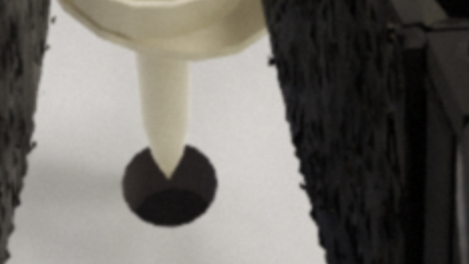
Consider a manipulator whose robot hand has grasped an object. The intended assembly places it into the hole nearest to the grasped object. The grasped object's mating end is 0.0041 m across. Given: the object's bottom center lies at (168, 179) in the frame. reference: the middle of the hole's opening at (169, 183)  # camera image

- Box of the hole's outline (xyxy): [122, 141, 217, 227]
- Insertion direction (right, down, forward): [0.01, 0.51, 0.86]
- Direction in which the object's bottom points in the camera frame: [0.00, 0.62, 0.79]
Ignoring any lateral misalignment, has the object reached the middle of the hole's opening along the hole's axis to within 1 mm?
Yes
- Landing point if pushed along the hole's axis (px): (169, 183)
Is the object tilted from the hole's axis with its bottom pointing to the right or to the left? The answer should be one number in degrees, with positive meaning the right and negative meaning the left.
-1
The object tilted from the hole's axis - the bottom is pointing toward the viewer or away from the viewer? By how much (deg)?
Toward, 7°
